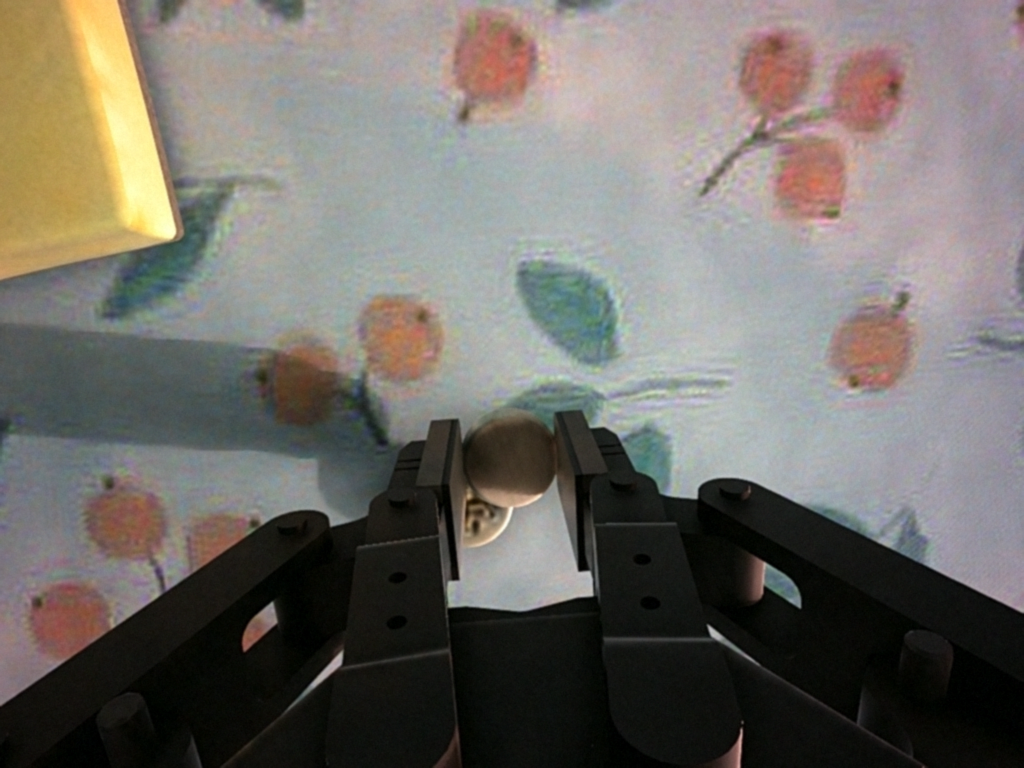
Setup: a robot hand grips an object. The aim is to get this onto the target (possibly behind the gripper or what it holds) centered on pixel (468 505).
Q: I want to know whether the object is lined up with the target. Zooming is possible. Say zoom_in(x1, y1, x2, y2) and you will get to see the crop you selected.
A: zoom_in(290, 310, 640, 660)
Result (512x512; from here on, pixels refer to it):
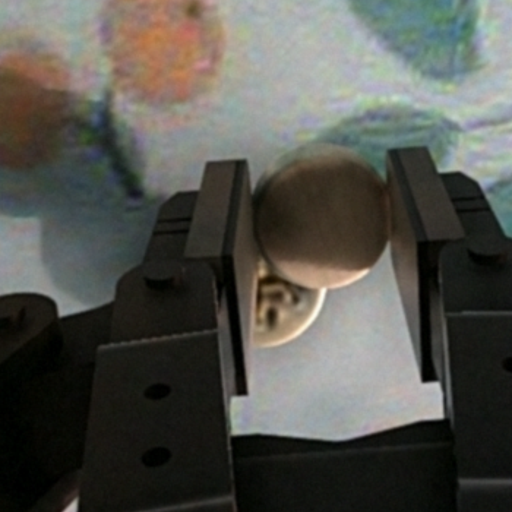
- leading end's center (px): [320, 207]
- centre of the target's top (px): [260, 286]
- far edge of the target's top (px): [272, 348]
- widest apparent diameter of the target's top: 131 px
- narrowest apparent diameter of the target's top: 125 px
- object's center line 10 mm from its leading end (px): [321, 223]
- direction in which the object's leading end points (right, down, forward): [-0.02, -0.17, 0.98]
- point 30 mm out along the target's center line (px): [263, 346]
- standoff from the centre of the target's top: 3 mm
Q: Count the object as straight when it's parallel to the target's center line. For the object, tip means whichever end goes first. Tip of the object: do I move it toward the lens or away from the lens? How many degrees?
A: Away from the lens, 3°
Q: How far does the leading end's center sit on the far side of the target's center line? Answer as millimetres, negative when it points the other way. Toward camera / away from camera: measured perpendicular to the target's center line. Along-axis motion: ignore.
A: -13
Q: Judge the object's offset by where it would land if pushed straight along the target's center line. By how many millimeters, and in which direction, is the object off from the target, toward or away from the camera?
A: 13 mm toward the camera
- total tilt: 5°
